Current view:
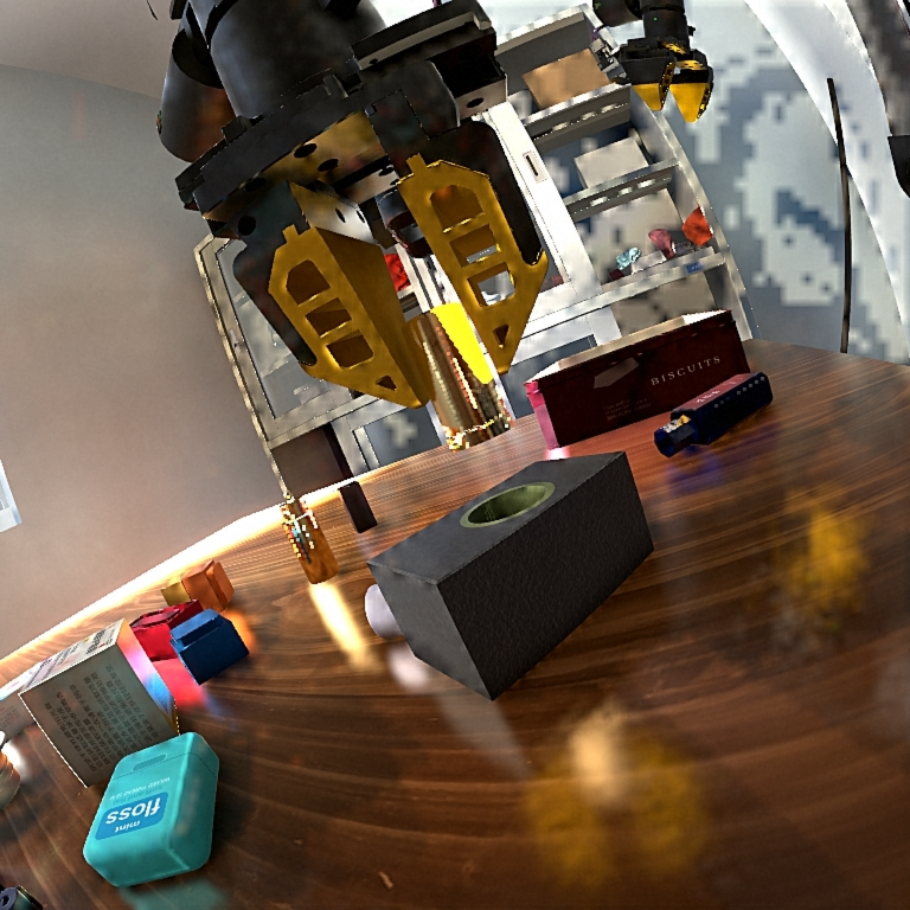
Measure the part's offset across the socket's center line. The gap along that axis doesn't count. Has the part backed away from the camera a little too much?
Yes
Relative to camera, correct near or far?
Near
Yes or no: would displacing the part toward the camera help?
Yes
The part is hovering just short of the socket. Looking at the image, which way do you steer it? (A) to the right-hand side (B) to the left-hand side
B
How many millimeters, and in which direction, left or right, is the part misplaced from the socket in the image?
0.6 mm, right
